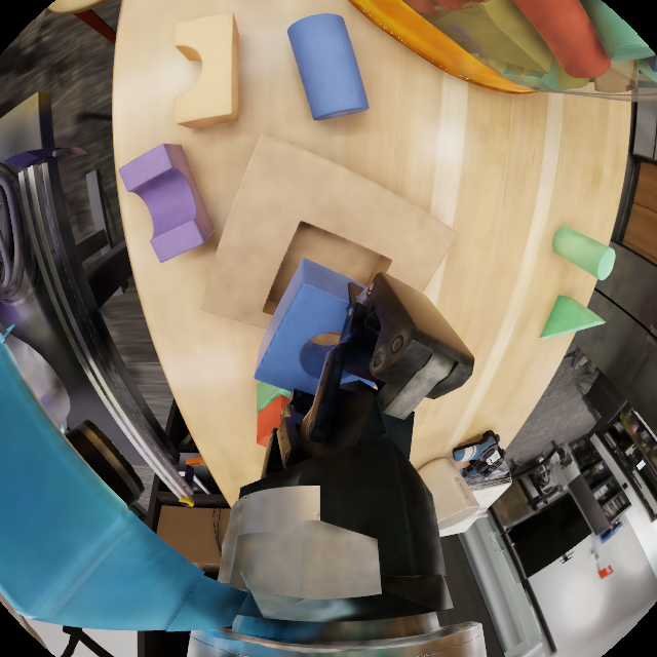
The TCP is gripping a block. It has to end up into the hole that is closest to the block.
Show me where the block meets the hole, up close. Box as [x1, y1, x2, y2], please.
[240, 140, 470, 370]
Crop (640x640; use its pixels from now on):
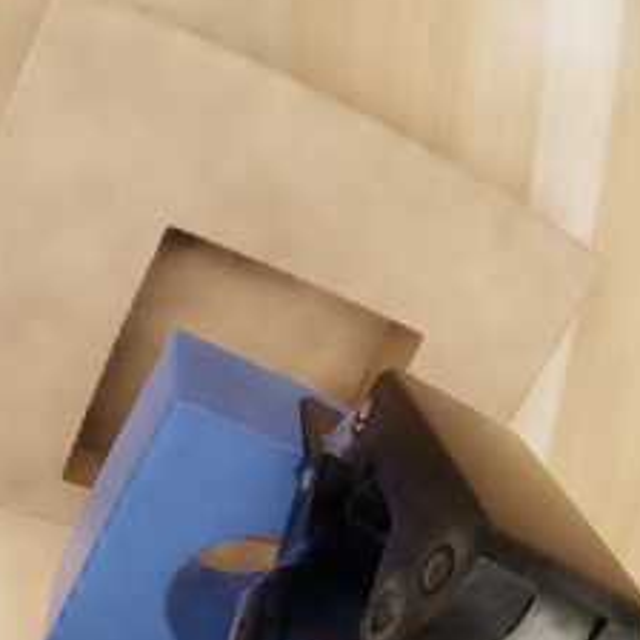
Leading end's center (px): [245, 512]
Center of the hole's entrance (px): [241, 406]
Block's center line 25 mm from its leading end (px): [252, 572]
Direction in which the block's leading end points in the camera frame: [-0.07, -0.56, 0.82]
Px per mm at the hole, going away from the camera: 3.3
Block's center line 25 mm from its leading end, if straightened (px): [263, 570]
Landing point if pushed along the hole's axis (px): [230, 465]
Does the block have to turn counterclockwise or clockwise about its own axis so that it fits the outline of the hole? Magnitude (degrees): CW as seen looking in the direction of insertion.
Counterclockwise, 2.5°
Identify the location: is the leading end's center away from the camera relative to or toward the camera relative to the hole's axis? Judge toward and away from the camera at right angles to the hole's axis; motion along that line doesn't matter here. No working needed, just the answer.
Away
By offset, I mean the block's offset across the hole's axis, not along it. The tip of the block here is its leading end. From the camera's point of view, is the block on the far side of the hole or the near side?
The far side
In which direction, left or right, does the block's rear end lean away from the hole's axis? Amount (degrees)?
Left, 5.8°
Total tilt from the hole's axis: 5.8°
